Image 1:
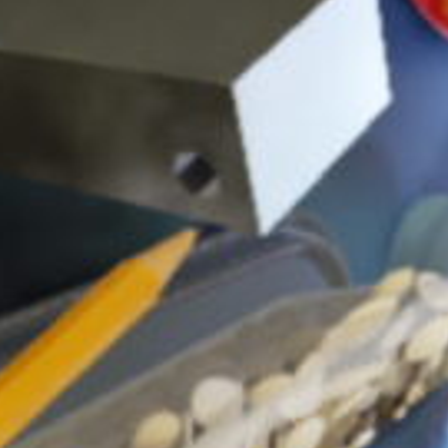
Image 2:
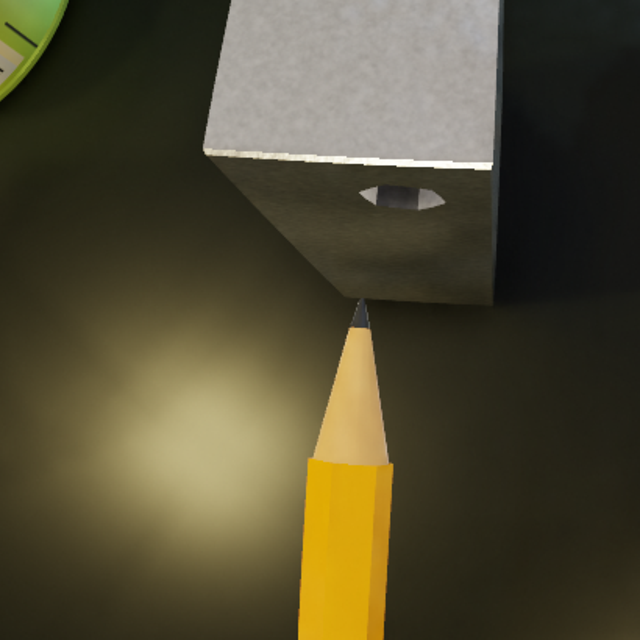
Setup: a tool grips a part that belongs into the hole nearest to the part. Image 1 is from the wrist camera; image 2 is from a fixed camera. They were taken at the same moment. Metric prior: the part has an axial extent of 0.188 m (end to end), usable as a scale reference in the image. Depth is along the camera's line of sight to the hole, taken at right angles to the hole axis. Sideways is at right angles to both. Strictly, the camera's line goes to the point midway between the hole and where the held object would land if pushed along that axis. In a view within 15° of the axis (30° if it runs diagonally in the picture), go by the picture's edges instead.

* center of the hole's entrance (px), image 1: [196, 175]
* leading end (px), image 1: [202, 223]
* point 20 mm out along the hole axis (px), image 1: [128, 239]
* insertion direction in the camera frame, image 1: [0.65, -0.63, 0.42]
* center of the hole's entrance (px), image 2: [402, 197]
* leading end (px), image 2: [362, 298]
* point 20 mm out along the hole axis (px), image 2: [388, 373]
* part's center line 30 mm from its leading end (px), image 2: [342, 599]
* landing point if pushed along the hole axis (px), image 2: [374, 167]
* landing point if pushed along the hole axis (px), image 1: [246, 178]
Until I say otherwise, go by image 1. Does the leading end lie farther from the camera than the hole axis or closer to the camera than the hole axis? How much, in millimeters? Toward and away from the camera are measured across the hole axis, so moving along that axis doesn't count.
closer, 8.9 mm
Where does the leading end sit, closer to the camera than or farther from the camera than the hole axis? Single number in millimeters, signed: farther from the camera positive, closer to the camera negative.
-8.9
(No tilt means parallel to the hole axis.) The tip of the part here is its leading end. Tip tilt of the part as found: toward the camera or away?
As found, the tip is tilted 2° toward the camera.
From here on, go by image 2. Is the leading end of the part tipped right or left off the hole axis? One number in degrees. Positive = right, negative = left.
-1
